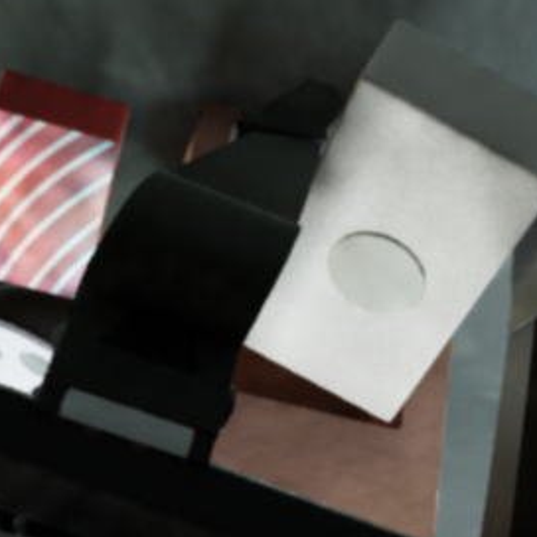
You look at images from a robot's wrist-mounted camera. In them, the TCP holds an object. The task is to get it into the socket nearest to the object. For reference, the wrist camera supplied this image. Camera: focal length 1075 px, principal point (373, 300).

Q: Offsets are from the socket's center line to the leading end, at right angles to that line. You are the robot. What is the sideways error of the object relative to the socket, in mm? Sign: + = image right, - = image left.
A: -1.4 mm
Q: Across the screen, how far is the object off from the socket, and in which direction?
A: 1.4 mm to the left
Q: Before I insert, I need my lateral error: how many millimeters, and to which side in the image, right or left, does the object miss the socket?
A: 1.4 mm, left
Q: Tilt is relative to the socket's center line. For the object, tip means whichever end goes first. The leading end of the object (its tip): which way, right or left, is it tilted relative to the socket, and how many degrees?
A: Left, 3°
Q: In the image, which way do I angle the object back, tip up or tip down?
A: Tip up
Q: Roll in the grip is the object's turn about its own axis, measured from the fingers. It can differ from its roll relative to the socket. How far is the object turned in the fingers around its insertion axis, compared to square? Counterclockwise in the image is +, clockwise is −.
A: -12°
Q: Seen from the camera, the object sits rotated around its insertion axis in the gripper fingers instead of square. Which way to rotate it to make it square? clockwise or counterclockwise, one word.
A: counterclockwise
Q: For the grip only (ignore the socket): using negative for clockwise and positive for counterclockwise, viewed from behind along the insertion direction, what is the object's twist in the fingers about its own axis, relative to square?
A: -12°
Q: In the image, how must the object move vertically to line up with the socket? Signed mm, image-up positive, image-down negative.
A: +1.7 mm
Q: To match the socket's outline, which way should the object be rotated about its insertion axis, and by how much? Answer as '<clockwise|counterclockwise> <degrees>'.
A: counterclockwise 18
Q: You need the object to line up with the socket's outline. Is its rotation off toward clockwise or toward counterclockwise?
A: It's off toward clockwise.
